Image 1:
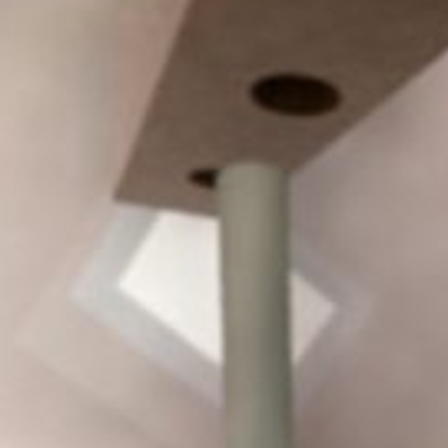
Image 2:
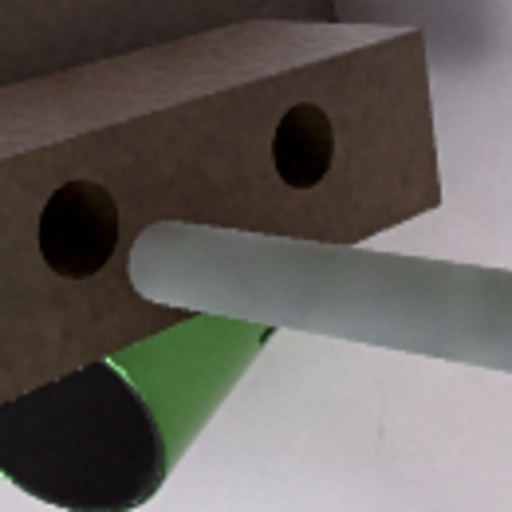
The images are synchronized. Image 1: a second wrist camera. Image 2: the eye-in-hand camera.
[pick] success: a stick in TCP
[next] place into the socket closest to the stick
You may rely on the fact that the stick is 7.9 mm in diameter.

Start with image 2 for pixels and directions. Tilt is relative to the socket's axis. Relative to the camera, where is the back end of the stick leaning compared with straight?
Toward the camera
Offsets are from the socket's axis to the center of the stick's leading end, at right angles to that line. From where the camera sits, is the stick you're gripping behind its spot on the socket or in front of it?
Behind
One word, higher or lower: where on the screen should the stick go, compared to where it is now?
higher
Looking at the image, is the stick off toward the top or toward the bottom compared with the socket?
It's off toward the bottom of the image.
